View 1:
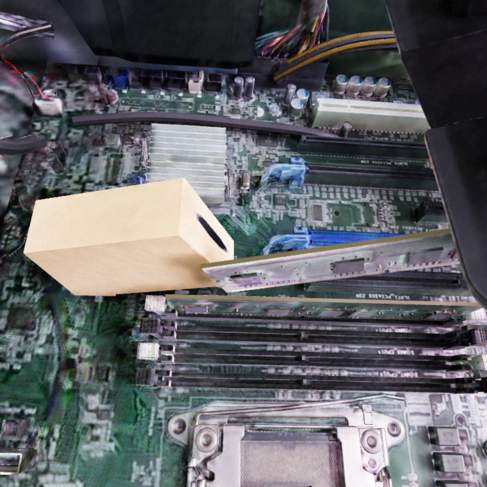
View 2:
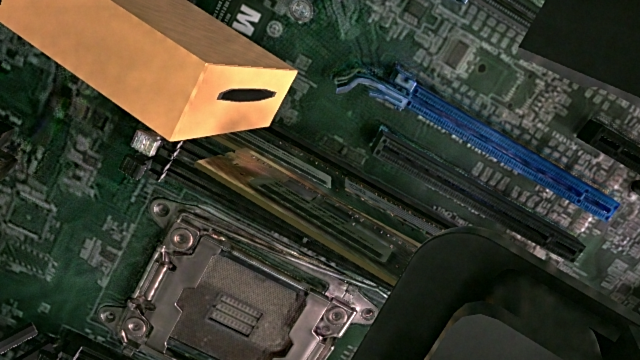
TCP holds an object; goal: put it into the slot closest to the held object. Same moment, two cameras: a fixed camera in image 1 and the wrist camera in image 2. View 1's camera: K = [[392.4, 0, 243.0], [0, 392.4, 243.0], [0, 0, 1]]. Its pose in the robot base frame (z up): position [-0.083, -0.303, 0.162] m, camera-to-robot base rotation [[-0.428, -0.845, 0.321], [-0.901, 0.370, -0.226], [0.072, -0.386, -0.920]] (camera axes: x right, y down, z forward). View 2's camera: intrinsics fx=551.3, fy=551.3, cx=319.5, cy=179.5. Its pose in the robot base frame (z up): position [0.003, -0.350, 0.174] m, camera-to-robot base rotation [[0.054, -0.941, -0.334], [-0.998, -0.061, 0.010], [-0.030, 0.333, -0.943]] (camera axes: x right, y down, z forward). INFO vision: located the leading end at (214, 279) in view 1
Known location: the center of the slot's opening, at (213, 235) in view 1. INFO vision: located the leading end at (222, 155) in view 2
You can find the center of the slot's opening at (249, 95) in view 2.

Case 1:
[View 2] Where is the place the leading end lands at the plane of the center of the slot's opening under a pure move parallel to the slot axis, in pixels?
(217, 152)
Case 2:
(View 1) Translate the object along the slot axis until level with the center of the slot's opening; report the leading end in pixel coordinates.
(210, 280)
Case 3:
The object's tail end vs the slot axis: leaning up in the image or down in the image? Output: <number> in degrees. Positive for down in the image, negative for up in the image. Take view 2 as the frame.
-4
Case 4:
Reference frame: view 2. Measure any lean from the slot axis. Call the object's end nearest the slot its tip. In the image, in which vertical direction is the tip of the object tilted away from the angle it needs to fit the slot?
Down
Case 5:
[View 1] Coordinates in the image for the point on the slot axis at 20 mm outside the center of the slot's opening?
(264, 229)
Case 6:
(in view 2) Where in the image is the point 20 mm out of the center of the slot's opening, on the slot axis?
(308, 133)
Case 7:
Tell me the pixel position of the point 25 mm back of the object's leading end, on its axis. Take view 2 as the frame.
(296, 199)
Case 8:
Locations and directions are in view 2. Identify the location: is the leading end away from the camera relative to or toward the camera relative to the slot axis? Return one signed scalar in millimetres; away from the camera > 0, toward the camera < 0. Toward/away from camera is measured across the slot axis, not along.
4
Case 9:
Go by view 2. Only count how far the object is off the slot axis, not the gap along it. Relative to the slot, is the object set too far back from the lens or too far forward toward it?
Too far back from the lens, 4 mm.
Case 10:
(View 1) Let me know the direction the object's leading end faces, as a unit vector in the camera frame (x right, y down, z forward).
[-0.97, 0.15, 0.20]
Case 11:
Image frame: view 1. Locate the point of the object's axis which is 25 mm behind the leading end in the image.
(282, 270)
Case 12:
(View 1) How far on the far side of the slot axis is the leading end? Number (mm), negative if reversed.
-9
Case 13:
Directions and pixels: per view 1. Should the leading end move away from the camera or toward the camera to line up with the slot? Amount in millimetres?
9 mm away
